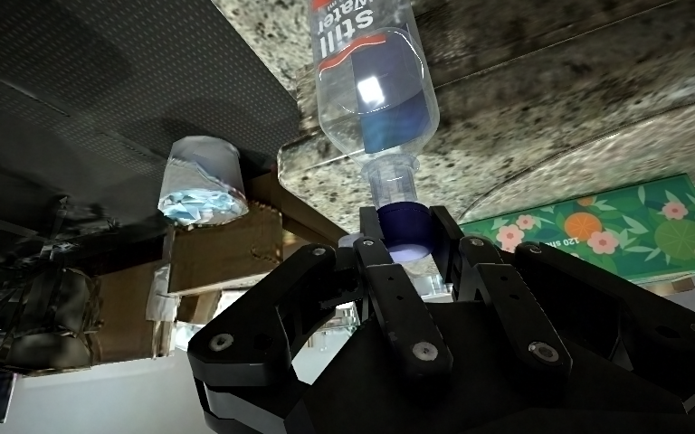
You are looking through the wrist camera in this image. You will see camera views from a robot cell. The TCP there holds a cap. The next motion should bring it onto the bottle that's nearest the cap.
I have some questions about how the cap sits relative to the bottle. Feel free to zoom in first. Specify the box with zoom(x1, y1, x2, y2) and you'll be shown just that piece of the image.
zoom(350, 170, 470, 290)
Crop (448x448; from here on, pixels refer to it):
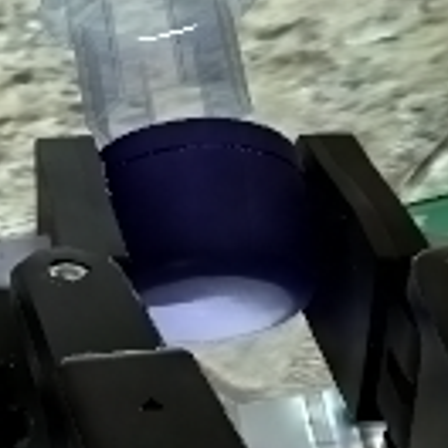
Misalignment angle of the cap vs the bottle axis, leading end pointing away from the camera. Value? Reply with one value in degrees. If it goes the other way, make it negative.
7.3
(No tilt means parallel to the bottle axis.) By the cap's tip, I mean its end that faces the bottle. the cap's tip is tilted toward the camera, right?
no
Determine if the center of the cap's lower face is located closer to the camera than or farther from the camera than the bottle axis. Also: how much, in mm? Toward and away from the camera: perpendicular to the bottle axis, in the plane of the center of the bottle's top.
closer, 2.6 mm
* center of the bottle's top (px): [169, 119]
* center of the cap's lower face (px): [191, 171]
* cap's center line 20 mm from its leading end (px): [205, 306]
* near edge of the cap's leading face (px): [183, 117]
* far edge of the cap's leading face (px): [198, 217]
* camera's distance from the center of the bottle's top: 17.7 cm
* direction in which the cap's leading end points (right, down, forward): [-0.01, -0.88, 0.48]
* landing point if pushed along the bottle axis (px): [180, 109]
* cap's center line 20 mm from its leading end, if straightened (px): [217, 311]
